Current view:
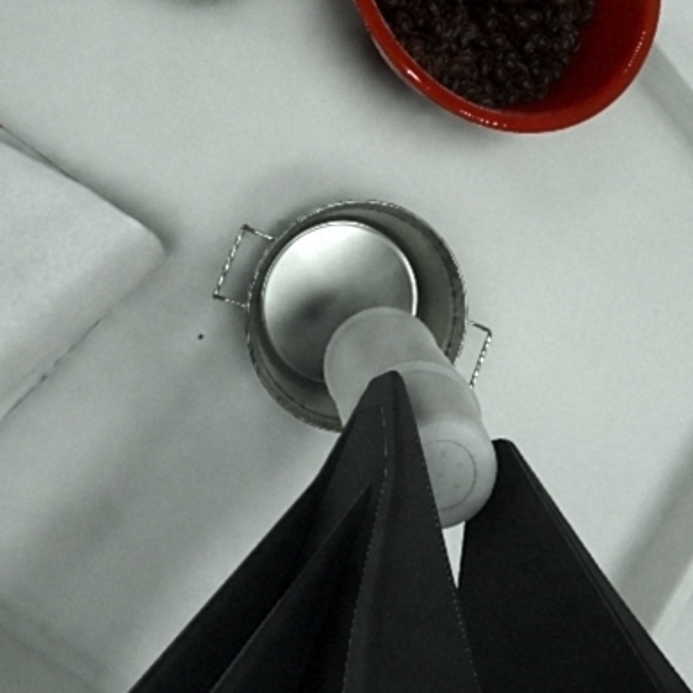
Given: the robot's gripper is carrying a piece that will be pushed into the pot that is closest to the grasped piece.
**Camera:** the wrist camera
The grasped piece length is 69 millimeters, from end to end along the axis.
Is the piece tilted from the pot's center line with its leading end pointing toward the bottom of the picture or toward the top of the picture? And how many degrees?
5° up
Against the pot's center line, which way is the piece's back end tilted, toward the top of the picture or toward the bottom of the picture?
down
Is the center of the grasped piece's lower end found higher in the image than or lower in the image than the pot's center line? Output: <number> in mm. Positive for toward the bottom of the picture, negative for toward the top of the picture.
16
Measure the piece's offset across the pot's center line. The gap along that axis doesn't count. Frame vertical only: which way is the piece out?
Toward the bottom
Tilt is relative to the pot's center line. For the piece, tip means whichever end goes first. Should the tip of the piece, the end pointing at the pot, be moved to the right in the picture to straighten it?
No
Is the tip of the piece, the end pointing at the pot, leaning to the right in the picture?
Yes
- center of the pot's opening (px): (364, 315)
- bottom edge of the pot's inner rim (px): (364, 429)
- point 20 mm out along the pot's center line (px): (380, 324)
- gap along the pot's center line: 16 mm
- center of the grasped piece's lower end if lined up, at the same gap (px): (376, 322)
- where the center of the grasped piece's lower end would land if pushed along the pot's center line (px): (368, 353)
